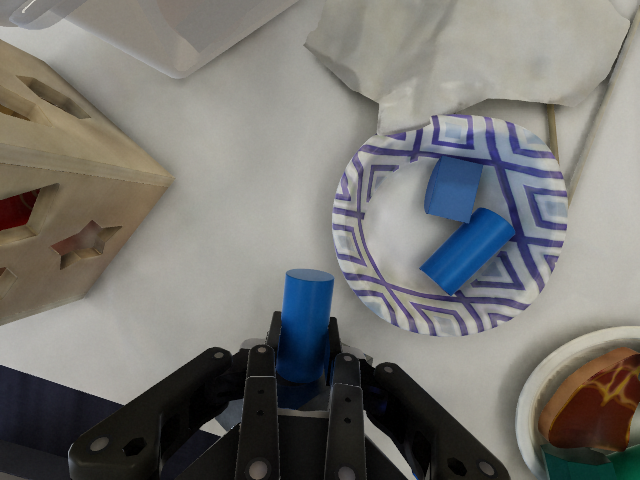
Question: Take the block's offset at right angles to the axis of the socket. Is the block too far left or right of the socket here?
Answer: right
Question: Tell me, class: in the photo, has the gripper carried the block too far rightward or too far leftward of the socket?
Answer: It has carried it too far rightward.
